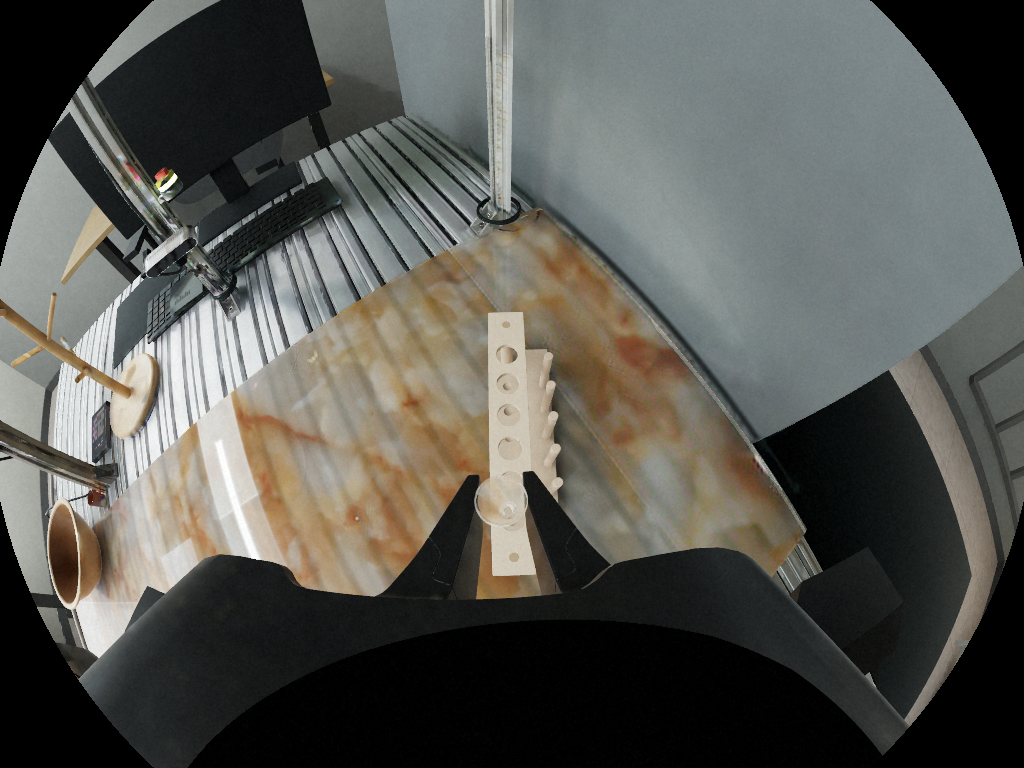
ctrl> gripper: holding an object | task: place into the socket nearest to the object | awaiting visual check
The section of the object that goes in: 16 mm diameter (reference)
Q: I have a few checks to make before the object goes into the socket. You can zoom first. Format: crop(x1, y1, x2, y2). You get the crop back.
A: crop(450, 450, 550, 550)
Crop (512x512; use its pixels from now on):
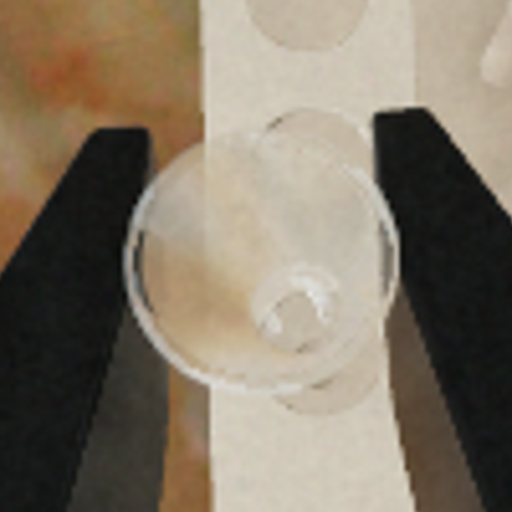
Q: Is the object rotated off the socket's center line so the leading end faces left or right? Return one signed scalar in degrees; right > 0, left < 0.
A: 0.6
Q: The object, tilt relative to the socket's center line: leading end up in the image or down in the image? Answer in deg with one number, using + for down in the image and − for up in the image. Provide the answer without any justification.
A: -2.0
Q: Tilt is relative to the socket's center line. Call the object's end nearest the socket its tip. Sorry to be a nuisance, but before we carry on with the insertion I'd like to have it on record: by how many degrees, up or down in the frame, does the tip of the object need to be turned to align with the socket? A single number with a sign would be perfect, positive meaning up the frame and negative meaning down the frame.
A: -2.0°
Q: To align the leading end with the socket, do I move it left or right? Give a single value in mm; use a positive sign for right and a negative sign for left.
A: 3.2
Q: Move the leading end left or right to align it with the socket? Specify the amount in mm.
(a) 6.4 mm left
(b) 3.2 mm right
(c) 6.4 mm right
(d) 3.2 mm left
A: b
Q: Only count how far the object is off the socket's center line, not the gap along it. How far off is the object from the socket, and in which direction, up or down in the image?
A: 6.4 mm up
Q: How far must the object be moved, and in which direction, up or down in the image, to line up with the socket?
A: 6.4 mm down
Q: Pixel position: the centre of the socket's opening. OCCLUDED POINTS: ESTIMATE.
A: (320,351)
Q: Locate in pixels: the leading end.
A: (299,309)
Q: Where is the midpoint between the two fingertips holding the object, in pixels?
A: (245,172)
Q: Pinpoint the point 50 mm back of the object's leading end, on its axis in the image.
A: (294,302)
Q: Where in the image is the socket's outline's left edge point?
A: (256,351)
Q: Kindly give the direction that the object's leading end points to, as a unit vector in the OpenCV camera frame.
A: [0.00, 0.36, 0.93]
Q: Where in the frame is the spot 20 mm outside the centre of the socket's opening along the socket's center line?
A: (321,347)
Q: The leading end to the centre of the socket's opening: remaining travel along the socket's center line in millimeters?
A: Hard to tell from nearly end-on: probably 0 to 15 mm. A side view would help.
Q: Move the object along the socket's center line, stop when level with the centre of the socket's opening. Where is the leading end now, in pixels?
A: (299,310)
